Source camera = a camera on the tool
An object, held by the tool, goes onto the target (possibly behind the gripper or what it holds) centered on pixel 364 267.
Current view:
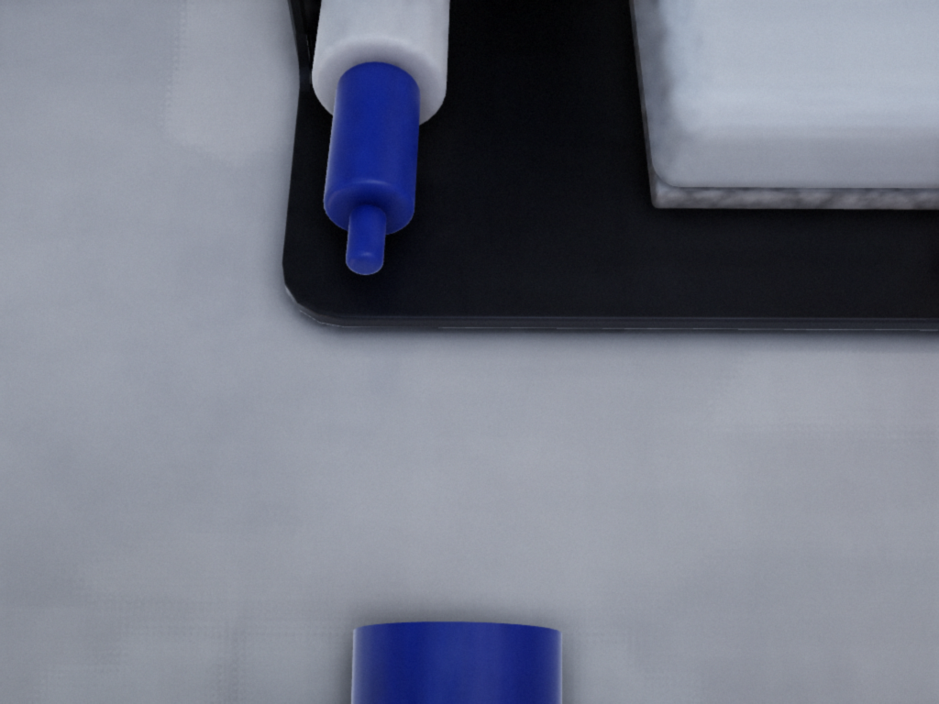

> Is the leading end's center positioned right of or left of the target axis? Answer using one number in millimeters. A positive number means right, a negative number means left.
+11

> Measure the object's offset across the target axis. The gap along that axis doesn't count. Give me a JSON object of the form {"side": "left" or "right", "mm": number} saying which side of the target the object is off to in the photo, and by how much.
{"side": "right", "mm": 11}

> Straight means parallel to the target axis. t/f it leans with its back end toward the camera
false

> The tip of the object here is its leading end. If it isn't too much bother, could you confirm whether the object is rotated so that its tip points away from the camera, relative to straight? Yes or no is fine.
No

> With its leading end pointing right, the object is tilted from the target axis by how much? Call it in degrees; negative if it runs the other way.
0

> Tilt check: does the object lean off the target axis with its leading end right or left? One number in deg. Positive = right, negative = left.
0

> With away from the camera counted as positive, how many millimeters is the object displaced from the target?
-5 mm

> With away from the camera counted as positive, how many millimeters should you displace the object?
5 mm

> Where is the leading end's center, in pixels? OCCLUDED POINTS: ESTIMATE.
(457,632)

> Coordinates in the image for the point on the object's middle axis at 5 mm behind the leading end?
(456,690)

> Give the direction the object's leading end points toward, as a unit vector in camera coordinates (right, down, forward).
[0.01, -0.93, 0.37]

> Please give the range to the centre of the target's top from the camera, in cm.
11.4 cm

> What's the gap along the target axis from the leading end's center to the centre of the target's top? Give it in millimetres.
43 mm

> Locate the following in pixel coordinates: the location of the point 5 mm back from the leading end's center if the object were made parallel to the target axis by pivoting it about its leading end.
(457,689)

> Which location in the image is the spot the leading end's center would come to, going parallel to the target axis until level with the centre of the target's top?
(460,246)

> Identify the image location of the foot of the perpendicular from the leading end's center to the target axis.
(340,642)
